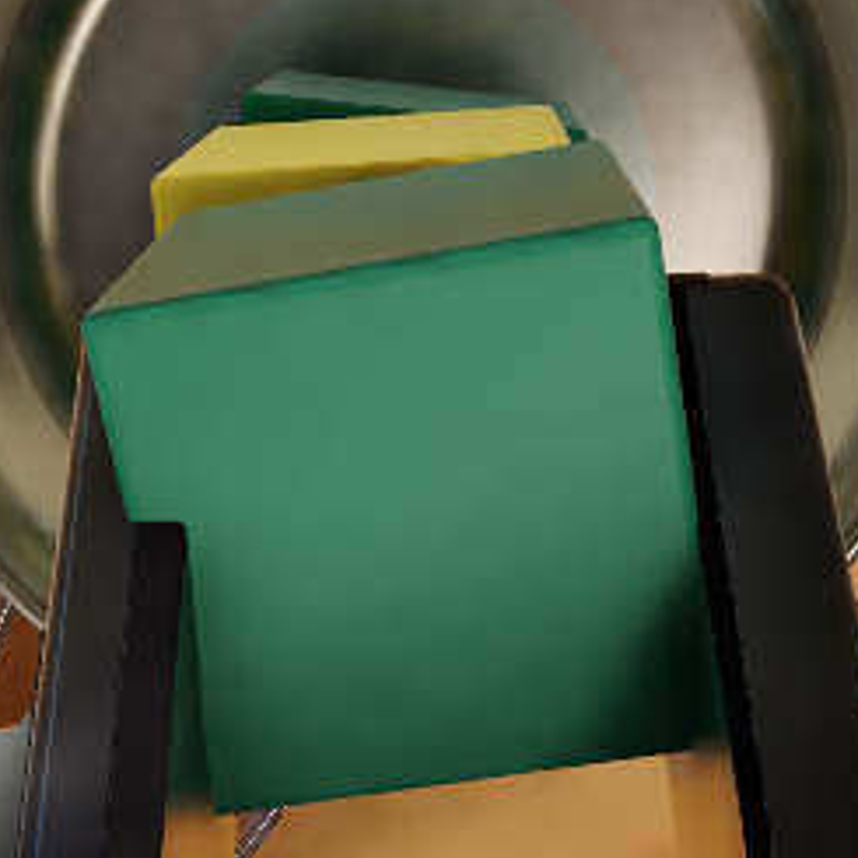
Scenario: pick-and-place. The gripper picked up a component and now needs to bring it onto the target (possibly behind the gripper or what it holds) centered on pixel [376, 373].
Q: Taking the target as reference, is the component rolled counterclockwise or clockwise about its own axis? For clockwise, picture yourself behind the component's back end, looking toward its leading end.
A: Counterclockwise

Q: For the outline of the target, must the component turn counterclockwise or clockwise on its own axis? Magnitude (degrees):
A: Clockwise, 6 degrees

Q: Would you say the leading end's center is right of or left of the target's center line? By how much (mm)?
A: Right, 3.4 mm

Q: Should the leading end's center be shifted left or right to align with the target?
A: Left

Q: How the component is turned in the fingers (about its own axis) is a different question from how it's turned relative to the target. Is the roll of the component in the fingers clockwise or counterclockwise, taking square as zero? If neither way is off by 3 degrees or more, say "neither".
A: Counterclockwise

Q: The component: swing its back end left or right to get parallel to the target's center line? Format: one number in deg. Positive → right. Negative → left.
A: 0

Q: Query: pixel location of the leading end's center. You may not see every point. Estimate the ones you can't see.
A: (425, 383)

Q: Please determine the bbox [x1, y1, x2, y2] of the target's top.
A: [145, 147, 594, 578]

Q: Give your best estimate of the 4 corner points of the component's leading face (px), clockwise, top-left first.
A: (173, 213), (606, 135), (664, 545), (262, 606)

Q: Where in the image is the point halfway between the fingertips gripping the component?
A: (432, 396)

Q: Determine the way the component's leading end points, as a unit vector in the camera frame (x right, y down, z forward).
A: [0.05, -0.31, 0.95]

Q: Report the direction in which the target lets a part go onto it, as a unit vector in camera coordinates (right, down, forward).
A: [0.05, -0.30, 0.95]

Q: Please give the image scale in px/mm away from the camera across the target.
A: 13.9

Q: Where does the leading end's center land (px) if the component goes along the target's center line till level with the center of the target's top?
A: (425, 378)

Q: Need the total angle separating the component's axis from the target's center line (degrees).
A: 1 degree
